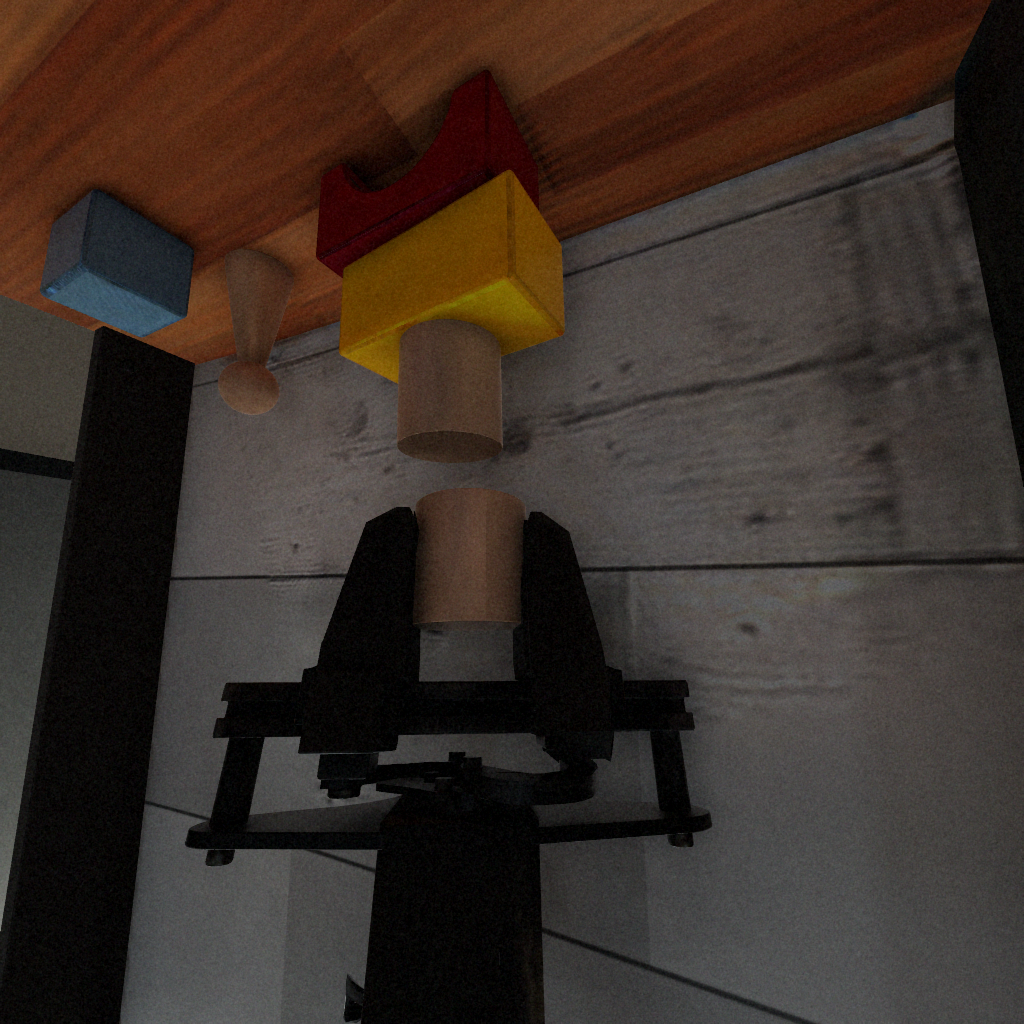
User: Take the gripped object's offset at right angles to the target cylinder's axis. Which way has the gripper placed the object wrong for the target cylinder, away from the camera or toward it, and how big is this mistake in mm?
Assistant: Toward the camera, 2.4 mm.

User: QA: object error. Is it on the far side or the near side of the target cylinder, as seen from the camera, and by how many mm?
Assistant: Near side, 2.4 mm

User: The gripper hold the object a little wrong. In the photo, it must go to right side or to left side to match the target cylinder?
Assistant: Left side

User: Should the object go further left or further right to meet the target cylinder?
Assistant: left

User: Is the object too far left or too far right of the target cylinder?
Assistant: right

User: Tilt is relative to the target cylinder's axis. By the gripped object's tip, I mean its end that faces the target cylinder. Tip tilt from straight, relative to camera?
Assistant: 9.9° away from the camera.

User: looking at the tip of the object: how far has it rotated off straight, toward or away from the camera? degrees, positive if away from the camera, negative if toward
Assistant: +9.9°

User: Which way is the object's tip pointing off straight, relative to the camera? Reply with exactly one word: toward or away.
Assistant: away
